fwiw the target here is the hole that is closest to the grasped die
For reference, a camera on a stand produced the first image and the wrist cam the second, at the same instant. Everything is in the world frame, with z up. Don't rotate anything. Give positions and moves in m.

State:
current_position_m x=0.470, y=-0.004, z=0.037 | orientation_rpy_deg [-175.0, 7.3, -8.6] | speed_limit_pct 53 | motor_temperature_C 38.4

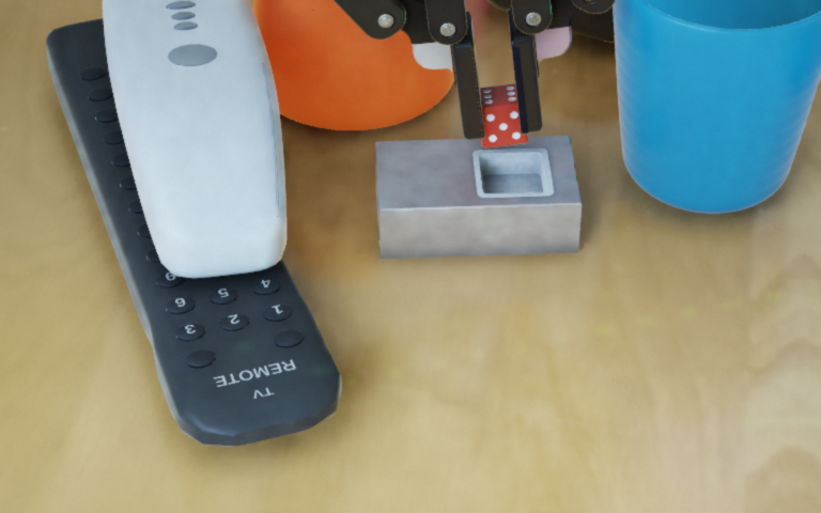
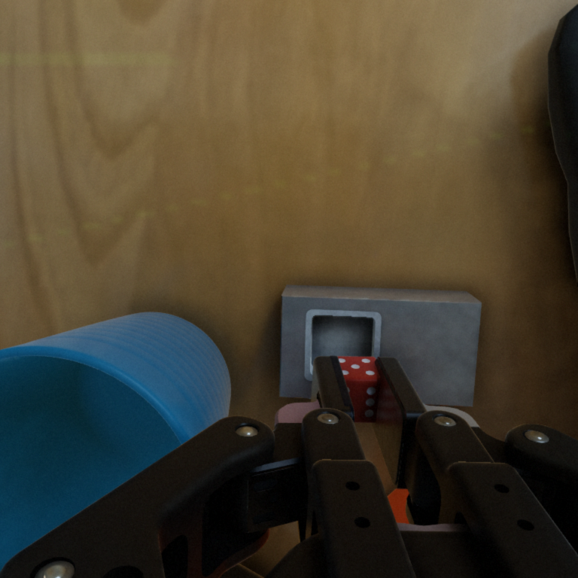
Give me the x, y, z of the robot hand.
x=0.470, y=-0.004, z=0.037
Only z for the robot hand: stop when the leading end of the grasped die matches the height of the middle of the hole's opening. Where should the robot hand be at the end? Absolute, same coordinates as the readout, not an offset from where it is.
x=0.470, y=-0.004, z=0.027
